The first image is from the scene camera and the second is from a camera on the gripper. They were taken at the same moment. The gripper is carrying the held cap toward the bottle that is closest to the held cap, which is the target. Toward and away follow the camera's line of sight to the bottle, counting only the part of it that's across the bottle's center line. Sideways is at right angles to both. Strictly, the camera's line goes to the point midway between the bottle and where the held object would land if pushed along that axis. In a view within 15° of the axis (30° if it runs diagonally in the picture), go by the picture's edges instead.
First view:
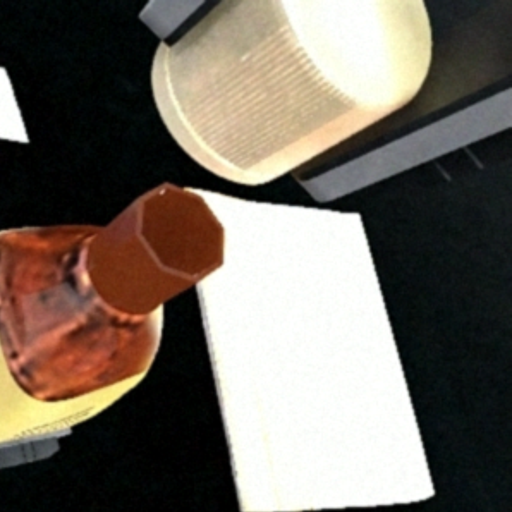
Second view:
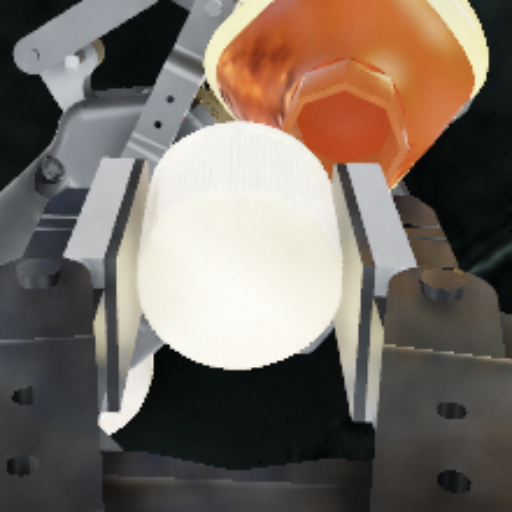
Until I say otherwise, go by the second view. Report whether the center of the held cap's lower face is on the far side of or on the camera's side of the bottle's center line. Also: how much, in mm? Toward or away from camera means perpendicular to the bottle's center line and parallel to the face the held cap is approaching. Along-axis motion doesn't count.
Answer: Far side, 4 mm

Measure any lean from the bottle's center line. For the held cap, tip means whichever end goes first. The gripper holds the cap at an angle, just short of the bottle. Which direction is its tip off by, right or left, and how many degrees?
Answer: Left, 7 degrees

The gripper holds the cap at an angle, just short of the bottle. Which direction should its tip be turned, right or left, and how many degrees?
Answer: Right, 7 degrees

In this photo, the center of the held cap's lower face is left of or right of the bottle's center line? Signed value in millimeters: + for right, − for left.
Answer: -15

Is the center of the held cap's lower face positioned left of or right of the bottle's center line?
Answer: Left

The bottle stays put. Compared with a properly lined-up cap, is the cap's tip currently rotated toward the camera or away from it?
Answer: The tip is rotated 4° toward the camera.

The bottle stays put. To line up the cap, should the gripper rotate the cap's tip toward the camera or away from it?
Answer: Rotate the tip 4° away from the camera.
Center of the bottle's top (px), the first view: (181, 231)
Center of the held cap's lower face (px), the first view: (222, 102)
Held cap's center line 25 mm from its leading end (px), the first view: (359, 8)
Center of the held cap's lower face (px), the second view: (241, 206)
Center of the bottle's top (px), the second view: (342, 145)
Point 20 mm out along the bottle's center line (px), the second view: (339, 180)
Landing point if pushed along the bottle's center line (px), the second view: (260, 150)
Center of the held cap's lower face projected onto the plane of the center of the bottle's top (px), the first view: (124, 193)
